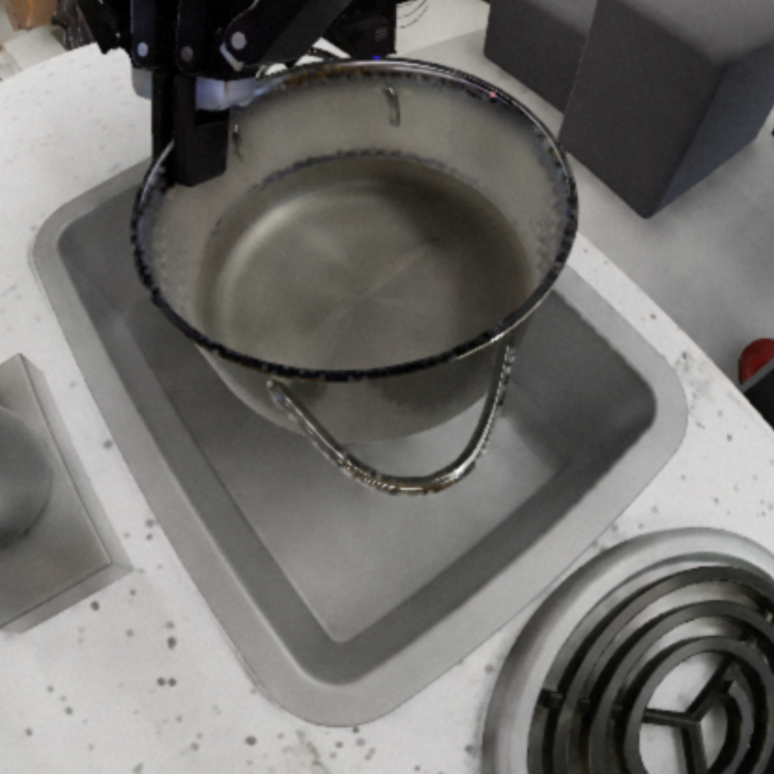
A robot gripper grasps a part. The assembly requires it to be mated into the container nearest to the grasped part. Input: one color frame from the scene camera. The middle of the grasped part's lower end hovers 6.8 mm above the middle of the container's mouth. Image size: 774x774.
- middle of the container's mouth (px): [324, 308]
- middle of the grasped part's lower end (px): [362, 297]
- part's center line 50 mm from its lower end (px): [351, 202]
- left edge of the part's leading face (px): [225, 307]
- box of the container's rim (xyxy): [49, 90, 667, 701]
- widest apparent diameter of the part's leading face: 278 px
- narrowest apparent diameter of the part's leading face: 231 px
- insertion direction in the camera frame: [0.06, 0.53, 0.85]
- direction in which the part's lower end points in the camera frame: [0.14, 0.54, 0.83]
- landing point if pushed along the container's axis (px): [362, 307]
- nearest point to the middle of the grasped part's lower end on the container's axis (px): [324, 298]
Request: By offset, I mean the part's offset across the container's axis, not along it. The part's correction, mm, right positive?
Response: -14.3 mm
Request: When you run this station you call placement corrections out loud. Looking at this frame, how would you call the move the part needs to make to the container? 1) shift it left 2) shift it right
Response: 1
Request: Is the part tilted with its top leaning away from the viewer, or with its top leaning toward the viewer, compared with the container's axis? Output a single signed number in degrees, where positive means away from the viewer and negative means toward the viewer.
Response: +1
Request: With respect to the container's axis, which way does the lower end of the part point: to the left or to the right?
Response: right
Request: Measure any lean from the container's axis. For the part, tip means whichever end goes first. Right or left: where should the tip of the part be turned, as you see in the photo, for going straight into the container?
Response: left
